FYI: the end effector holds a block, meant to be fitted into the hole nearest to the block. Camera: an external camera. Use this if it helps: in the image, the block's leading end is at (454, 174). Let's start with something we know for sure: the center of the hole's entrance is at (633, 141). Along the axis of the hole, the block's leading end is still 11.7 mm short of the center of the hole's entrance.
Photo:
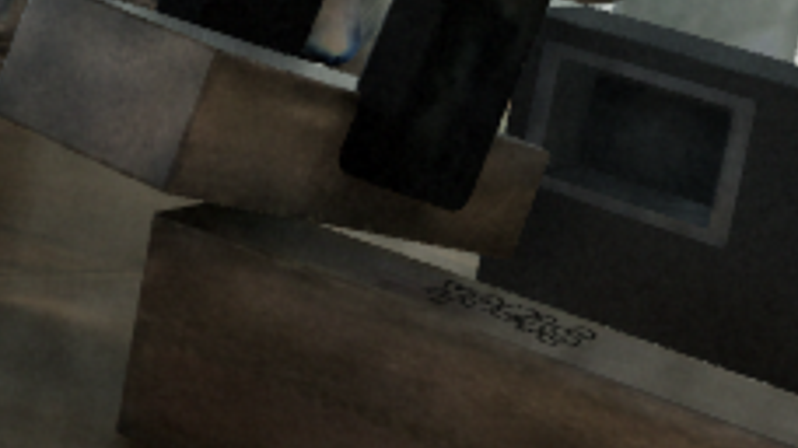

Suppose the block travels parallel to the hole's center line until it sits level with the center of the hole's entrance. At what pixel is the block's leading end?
(500, 164)
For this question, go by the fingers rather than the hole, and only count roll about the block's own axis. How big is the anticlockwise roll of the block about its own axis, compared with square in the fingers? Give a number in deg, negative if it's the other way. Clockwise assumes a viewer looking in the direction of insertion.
0
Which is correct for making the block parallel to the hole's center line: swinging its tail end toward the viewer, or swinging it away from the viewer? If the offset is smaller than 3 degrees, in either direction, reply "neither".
away
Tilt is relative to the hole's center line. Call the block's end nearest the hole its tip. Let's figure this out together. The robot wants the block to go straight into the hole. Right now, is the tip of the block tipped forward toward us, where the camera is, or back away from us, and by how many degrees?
Back away from us, 7 degrees.
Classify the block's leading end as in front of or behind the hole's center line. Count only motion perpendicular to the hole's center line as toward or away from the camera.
behind
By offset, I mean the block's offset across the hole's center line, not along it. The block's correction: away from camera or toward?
Toward the camera.
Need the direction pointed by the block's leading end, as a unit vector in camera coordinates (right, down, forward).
[0.43, 0.20, 0.88]
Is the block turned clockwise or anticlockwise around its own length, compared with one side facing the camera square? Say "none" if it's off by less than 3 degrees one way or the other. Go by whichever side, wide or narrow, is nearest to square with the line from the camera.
clockwise
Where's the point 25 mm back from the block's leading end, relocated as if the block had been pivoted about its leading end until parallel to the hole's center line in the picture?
(341, 196)
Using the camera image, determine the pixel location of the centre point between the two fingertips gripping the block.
(295, 144)
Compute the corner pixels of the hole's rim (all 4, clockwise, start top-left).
(560, 56), (734, 108), (708, 229), (537, 172)
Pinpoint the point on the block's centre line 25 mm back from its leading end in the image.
(357, 148)
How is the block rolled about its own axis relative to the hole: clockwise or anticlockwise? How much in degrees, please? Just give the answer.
4 degrees clockwise
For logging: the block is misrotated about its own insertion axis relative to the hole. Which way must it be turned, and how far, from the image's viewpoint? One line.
counterclockwise 4 degrees
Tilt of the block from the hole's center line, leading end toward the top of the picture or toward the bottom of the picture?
down
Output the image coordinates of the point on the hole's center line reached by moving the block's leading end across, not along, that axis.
(589, 150)
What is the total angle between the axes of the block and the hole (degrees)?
14
